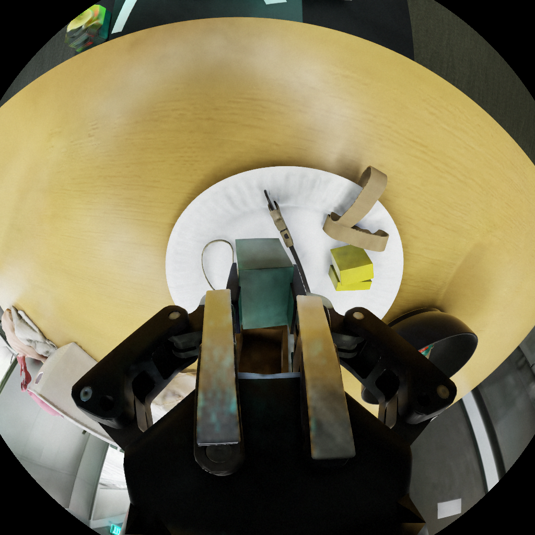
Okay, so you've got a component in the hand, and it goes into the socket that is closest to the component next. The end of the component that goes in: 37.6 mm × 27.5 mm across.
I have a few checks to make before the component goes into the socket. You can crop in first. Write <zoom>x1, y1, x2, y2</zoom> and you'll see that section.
<zoom>190, 220, 370, 400</zoom>
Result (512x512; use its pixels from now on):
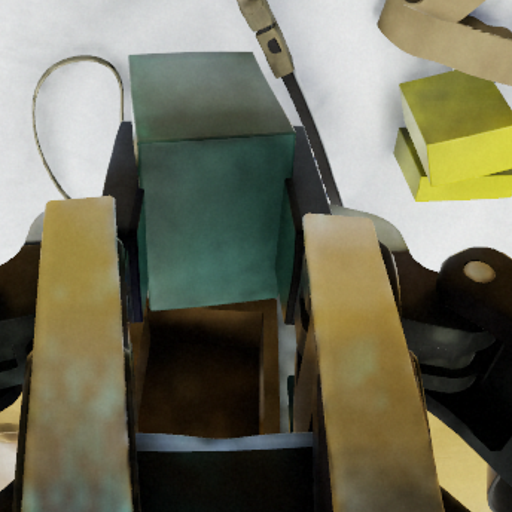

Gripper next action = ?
Tilt the component's back end 4 degrees closer to the camera, pivoting on its leading end. Roll it 12 degrees clockwise, as seen from its back end. Move the component 1 mm left and 22 mm closer to the camera. Then push it straight in.

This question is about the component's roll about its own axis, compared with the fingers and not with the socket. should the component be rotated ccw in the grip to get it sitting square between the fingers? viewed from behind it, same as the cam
no
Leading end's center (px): (202, 250)
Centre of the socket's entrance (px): (199, 374)
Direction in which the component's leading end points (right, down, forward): [-0.02, 0.87, 0.49]

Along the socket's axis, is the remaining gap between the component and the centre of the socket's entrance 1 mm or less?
No
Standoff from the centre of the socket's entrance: 16 mm
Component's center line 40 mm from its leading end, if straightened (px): (201, 96)
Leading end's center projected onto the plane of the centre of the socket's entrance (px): (202, 298)
